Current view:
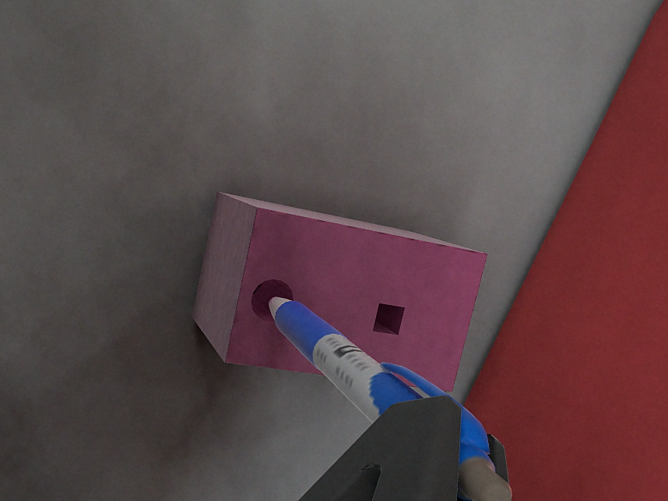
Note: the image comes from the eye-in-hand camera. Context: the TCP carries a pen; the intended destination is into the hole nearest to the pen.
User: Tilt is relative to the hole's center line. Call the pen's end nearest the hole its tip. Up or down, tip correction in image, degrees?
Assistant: Up 2°
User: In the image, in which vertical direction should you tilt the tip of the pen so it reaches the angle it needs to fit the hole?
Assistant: Up
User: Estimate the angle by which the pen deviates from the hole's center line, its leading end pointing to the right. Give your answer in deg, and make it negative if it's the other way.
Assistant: +3
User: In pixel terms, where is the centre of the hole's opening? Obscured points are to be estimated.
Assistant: [272, 300]
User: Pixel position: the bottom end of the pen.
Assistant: [275, 303]
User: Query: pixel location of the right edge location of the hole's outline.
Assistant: [293, 299]
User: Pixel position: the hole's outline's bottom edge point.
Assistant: [272, 322]
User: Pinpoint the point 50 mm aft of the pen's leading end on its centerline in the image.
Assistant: [320, 342]
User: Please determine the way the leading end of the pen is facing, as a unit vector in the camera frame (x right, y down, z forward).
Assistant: [-0.25, -0.18, 0.95]
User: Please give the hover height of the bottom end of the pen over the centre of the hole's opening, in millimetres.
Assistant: 3.5 mm
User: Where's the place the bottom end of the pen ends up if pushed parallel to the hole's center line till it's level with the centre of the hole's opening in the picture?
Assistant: [272, 301]
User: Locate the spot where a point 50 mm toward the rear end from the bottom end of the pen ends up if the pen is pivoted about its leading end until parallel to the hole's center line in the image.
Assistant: [329, 346]
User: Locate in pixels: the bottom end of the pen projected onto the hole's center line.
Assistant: [275, 303]
